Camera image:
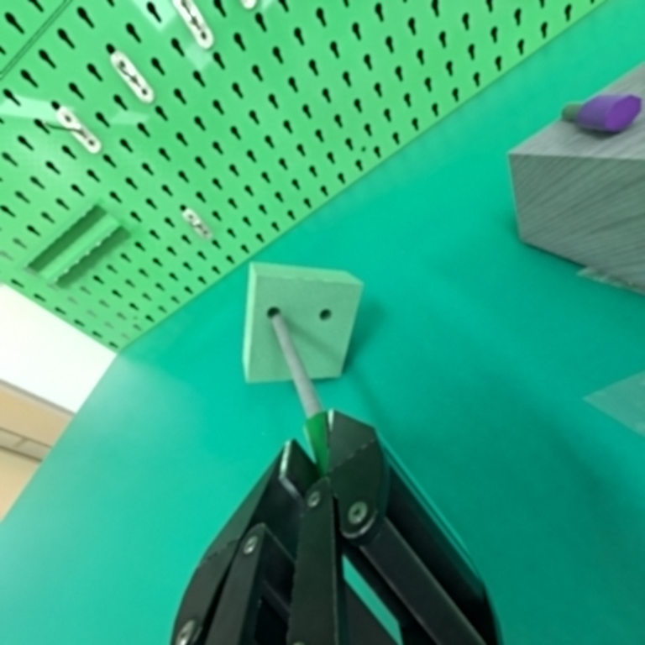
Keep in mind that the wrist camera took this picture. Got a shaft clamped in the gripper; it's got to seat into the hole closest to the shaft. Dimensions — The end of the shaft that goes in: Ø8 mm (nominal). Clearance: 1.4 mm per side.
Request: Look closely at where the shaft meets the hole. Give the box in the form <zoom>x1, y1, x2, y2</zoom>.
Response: <zoom>220, 270, 320, 370</zoom>
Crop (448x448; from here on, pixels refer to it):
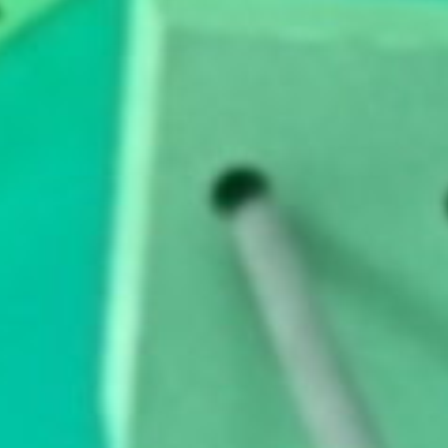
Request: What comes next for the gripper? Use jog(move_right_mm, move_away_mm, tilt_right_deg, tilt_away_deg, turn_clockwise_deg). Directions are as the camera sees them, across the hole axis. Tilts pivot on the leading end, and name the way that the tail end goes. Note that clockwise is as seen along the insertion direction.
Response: jog(-0.6, -1.8, 1, -6, 0)
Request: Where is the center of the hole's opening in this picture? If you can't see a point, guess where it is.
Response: (241, 194)
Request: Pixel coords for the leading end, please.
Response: (254, 214)
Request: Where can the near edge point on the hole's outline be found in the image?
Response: (229, 167)
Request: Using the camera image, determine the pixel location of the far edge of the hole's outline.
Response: (253, 221)
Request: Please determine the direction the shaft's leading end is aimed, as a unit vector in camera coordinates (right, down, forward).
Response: [-0.34, -0.52, 0.78]
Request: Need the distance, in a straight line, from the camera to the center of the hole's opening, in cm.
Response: 20.1 cm
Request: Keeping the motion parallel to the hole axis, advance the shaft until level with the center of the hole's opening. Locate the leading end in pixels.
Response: (249, 202)
